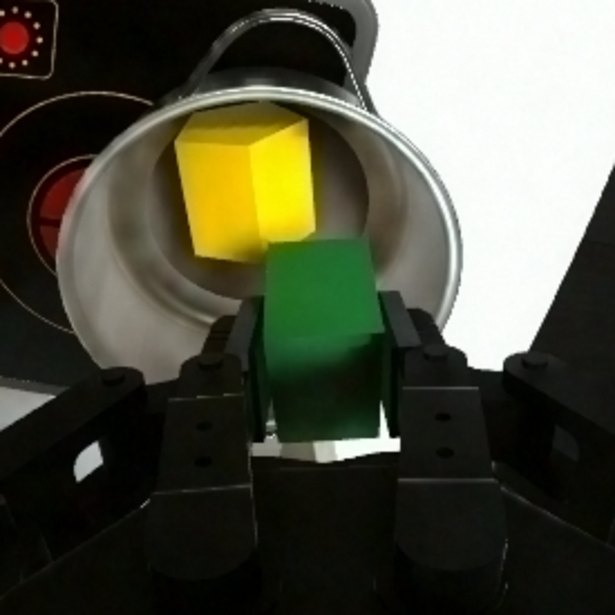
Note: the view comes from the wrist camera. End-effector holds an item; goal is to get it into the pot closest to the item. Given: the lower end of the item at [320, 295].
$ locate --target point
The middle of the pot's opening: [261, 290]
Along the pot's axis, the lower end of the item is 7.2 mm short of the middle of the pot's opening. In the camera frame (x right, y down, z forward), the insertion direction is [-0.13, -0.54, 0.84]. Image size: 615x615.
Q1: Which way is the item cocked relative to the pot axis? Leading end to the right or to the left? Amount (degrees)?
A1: 4° right
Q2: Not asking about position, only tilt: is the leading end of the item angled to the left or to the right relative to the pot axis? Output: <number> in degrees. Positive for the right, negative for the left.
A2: 4
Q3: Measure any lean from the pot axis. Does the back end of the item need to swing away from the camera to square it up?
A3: No
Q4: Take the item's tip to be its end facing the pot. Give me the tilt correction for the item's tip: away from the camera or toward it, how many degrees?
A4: Away from the camera, 4°
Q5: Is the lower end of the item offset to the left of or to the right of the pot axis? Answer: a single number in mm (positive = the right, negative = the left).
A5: 17
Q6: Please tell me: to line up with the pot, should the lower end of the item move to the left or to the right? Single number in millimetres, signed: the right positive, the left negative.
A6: -17
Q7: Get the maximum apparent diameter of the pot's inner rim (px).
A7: 387
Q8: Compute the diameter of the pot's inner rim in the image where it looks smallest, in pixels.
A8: 326
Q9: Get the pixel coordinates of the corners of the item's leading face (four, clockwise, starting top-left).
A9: [267, 242], [367, 237], [366, 340], [279, 345]
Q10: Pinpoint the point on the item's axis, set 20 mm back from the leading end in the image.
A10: [323, 344]
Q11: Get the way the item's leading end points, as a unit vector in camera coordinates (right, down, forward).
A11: [-0.06, -0.59, 0.80]
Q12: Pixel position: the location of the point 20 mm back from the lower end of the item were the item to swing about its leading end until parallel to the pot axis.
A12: [328, 340]
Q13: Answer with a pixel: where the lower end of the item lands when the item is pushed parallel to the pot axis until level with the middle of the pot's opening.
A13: [317, 280]
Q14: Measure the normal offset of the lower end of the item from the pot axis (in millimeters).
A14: 17
